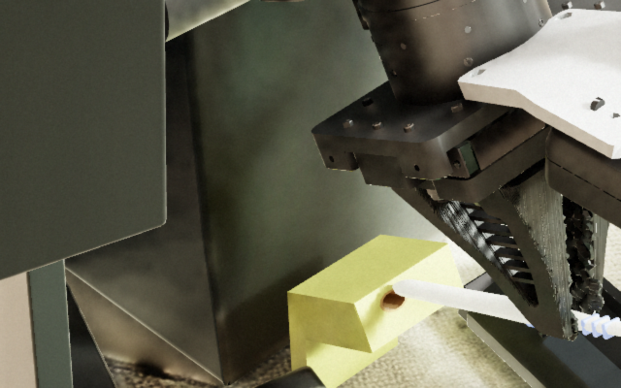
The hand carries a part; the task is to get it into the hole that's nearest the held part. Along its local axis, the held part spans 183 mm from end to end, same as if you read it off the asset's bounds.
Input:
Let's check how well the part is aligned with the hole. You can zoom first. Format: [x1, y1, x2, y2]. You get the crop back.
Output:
[330, 230, 450, 350]
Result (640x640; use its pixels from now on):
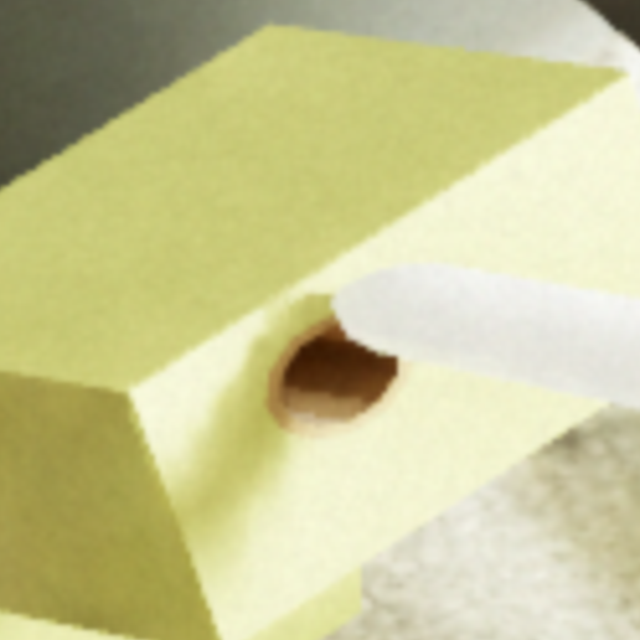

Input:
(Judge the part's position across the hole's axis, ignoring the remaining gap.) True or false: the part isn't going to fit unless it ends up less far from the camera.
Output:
False

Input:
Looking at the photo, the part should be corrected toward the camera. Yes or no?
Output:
No

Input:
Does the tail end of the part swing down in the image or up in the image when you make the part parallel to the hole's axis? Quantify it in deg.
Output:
1° up

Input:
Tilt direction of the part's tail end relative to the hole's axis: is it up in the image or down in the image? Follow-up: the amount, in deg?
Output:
1° down

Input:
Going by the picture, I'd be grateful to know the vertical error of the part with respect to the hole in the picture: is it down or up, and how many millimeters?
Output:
Up, 5.6 mm
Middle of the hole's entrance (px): (339, 374)
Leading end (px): (353, 297)
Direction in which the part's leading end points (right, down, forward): [-0.58, -0.08, 0.81]
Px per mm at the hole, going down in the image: 13.9
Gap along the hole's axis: 0.0026 m
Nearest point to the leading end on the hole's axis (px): (362, 378)
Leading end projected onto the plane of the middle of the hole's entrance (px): (331, 294)
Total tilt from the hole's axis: 1°
